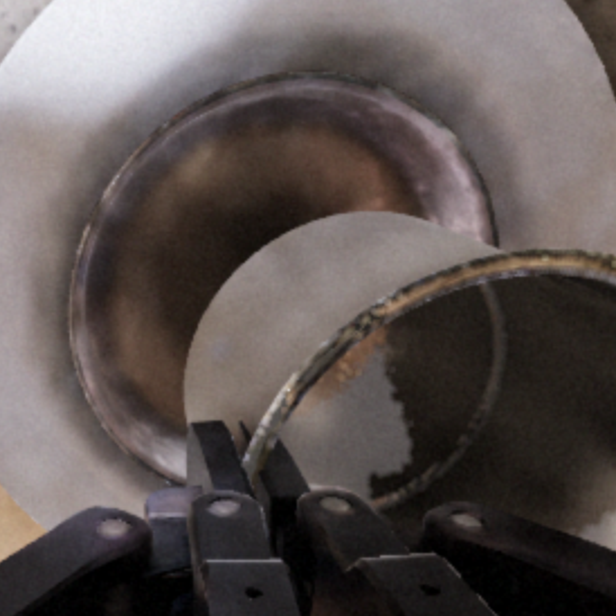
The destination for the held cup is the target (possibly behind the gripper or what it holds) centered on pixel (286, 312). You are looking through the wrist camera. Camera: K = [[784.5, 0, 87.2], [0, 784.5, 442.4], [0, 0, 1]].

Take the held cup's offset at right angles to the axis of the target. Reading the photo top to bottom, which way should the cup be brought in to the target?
Toward the top

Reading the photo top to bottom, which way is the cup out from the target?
Toward the bottom

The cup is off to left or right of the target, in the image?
Right
